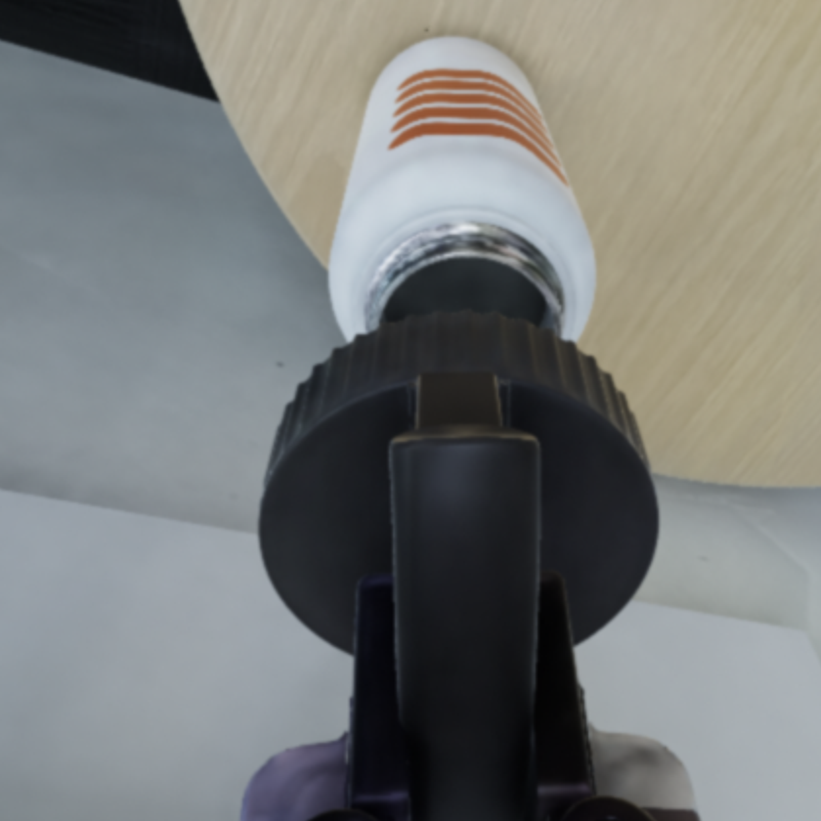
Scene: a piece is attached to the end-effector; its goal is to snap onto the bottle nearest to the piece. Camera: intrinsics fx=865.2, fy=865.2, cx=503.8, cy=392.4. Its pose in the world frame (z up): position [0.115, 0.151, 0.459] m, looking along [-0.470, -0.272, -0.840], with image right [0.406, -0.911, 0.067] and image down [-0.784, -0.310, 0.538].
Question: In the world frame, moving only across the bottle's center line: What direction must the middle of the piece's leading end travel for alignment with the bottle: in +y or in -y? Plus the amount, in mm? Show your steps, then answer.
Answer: Move right ≈ 3.4 mm, along [0.43, -0.90, 0.00]
Move away from the camera ≈ 27.0 mm, along [-0.90, -0.43, 0.00]
y: 3.4 × -0.9 + 27.0 × -0.43 = -14.7 mm
=> -y, 14.7 mm
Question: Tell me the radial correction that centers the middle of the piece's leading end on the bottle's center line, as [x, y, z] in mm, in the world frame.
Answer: [-23.0, -14.6, 0.0]
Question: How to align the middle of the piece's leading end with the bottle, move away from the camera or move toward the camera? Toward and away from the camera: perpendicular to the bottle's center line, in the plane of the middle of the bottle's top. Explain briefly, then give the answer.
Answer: Leading end at (459, 471), bottle at (467, 339)
Gap along the axis ≈ 99.1 mm
Pushed straight on, it lands at (451, 257)
Its miss has a component of 82.7 px toward the camera
Scale that way ≈ 3.07 px/mm
Offset = 82.7 / 3.07 = 26.9 mm
=> away
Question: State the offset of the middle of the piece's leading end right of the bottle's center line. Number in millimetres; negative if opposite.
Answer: -3.4
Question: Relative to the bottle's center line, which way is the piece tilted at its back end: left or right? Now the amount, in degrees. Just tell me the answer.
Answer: 0°
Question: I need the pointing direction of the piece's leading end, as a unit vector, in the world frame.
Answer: [0.00, 0.00, -1.00]
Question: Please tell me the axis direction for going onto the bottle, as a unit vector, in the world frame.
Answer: [0.00, 0.00, -1.00]
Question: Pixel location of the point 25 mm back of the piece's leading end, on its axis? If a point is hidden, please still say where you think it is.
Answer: (462, 564)
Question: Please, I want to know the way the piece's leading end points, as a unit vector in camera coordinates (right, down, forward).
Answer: [-0.06, -0.54, 0.84]
